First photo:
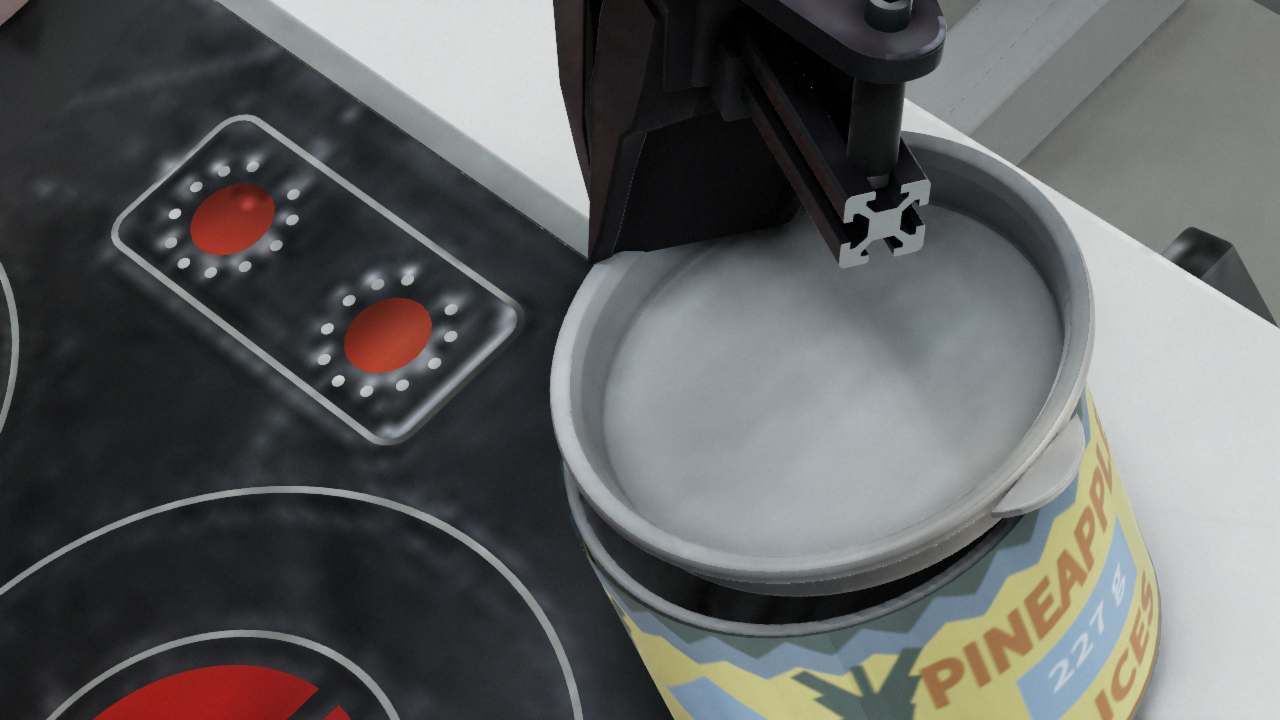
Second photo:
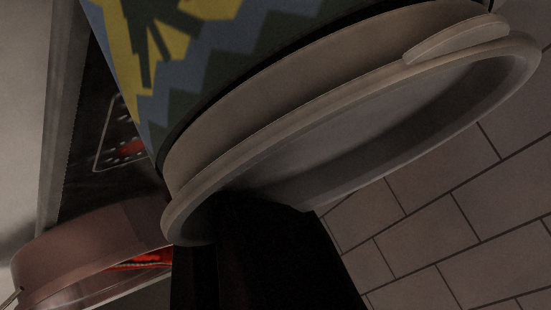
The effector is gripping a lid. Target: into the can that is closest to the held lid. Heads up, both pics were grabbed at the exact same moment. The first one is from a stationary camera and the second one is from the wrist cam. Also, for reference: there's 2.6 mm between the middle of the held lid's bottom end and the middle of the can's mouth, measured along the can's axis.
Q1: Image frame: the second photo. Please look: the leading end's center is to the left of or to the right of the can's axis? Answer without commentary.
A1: Left
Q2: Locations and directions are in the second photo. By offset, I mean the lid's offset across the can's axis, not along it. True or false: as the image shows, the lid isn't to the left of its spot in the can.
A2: False
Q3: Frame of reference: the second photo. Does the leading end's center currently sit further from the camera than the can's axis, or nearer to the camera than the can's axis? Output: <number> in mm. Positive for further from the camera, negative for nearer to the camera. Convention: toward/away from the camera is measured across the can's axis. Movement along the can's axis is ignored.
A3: -3.5
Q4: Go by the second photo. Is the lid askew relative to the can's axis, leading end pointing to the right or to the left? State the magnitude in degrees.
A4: Right, 1.2°
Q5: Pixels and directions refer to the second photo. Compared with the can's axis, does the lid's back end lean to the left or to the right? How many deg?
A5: Left, 1.2°
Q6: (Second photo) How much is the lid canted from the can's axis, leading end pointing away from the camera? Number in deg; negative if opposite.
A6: +1.1
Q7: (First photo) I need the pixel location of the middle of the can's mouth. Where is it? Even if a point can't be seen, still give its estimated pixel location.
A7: x=812, y=411
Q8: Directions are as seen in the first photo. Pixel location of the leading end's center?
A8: x=836, y=392
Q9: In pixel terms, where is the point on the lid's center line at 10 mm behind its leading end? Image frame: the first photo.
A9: x=816, y=341
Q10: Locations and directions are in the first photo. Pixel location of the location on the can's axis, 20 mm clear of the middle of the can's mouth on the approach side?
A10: x=768, y=312
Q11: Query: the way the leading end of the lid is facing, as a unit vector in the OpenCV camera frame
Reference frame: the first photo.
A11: [0.26, 0.60, 0.76]
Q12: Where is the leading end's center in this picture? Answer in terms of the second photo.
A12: x=326, y=109
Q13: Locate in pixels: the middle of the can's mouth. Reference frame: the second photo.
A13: x=325, y=98
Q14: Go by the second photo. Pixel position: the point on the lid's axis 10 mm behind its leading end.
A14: x=353, y=161
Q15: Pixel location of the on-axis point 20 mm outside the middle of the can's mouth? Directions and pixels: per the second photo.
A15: x=381, y=200
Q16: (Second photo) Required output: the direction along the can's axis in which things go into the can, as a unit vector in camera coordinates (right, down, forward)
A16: [-0.44, -0.87, 0.23]
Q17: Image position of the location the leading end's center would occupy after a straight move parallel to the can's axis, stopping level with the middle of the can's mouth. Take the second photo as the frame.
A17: x=319, y=95
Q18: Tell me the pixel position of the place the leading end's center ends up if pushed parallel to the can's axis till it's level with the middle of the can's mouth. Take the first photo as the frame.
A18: x=841, y=405
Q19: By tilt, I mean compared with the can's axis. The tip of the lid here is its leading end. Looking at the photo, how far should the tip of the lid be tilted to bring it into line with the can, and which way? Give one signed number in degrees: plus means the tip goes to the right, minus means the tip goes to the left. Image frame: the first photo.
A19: 1.6°
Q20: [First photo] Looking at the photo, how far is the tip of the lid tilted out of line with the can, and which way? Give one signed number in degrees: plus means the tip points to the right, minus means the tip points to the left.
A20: -1.6°
